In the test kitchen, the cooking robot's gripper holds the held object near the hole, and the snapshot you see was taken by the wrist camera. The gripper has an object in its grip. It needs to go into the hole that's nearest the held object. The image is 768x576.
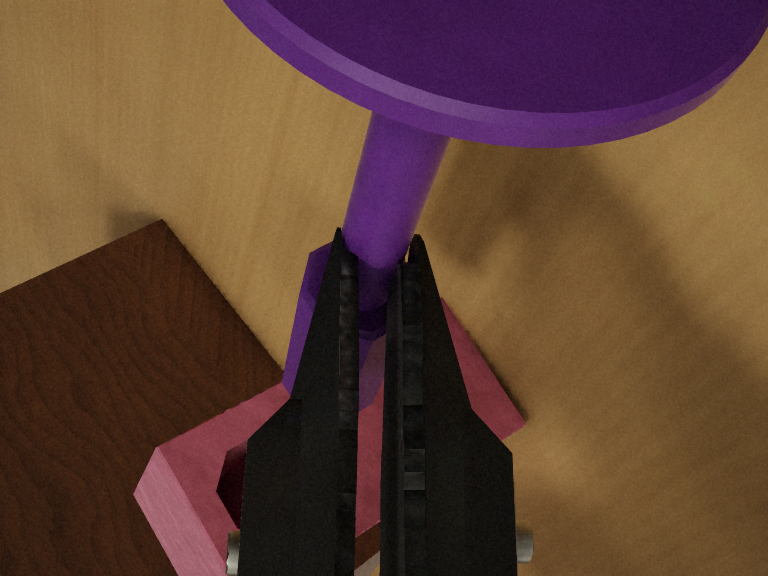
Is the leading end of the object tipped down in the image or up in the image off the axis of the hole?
down

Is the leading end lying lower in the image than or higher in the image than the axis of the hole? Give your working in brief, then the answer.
Leading end at (330, 377), hole at (269, 484)
Gap along the axis ≈ 31.2 mm
Pushed straight in, it lands at (290, 423)
Its miss has a component of 62.6 px up in the image
Scale that way ≈ 4.44 px/mm
Offset = 62.6 / 4.44 = 14.1 mm
Answer: higher

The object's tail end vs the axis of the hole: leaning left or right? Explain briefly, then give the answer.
Leading end at (330, 377)
50 mm back along its center line: (371, 251)
If it were straight, that would be at (427, 267)
The difference has a component of 55.3 px left
At about 6.38 px/mm, that's 55.3 / 6.38 = 8.7 mm
Its tail end leans asin(8.7 / 50) = 10° that way, so its leading end points right
Answer: left
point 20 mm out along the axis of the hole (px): (293, 461)
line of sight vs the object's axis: 23°
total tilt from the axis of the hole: 10°
